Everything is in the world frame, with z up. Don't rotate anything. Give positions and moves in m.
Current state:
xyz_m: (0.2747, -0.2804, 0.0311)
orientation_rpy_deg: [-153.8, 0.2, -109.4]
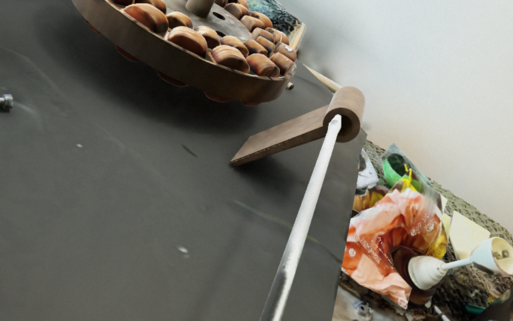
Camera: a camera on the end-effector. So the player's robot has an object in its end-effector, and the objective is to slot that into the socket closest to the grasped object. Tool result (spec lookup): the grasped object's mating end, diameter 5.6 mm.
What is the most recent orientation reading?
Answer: [-153.8, 0.2, -109.4]

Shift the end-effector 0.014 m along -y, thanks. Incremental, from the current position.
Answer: (0.0000, -0.0140, 0.0000)
